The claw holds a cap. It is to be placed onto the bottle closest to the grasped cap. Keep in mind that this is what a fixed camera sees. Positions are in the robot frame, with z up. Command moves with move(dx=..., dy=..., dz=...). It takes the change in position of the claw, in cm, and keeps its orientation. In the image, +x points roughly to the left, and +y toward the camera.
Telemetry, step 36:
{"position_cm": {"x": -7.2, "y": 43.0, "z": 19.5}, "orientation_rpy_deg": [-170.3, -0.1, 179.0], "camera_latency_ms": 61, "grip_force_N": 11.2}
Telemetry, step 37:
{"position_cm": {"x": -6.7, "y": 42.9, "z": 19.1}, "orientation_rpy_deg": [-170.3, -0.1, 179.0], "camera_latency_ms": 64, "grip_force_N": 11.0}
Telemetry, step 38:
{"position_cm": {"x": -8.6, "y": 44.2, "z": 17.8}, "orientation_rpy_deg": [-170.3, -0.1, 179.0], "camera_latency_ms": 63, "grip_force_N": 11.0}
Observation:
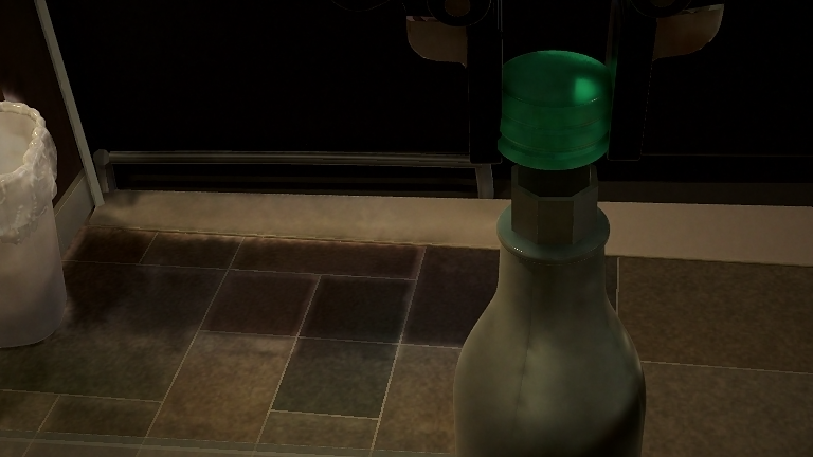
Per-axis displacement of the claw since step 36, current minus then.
{"x": -1.4, "y": 1.2, "z": -1.7}

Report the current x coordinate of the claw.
-8.6

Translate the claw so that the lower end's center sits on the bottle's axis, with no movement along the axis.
move(dx=-0.1, dy=0.2, dz=0.0)

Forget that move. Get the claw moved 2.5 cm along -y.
move(dx=0.0, dy=-2.5, dz=0.0)
